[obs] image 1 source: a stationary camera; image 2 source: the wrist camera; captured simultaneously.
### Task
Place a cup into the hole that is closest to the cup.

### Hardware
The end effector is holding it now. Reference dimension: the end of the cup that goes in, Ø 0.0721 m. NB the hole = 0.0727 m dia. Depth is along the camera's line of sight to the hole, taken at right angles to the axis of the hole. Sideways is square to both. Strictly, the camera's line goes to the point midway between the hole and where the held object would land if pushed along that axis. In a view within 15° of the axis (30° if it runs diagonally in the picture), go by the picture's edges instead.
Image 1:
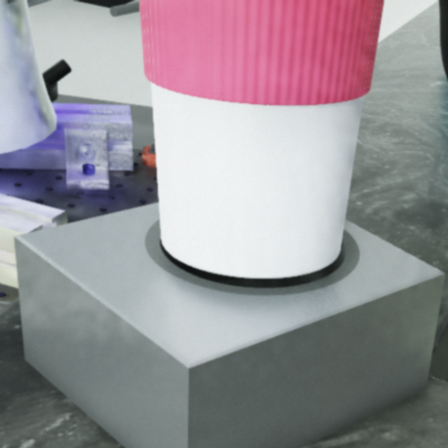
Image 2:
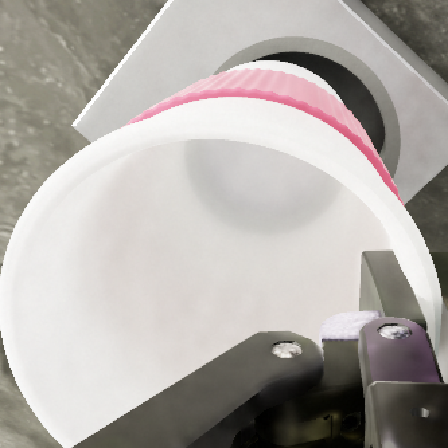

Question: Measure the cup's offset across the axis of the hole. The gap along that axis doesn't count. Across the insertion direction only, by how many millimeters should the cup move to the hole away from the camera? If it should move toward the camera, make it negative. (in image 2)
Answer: -5 mm
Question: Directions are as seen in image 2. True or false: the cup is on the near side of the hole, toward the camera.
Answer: False
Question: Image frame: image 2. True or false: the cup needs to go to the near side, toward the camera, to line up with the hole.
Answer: True
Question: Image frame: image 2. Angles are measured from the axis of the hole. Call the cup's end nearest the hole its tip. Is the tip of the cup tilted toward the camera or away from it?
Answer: away
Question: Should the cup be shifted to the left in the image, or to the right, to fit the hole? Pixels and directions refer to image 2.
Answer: It should be shifted to the right.
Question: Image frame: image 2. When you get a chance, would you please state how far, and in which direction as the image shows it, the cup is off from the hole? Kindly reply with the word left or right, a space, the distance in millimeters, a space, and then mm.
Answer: left 8 mm
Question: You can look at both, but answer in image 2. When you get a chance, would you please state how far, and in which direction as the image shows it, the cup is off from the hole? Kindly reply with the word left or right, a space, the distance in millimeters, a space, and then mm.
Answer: left 8 mm
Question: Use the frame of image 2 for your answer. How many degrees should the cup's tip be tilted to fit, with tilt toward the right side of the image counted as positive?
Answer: 3.9°
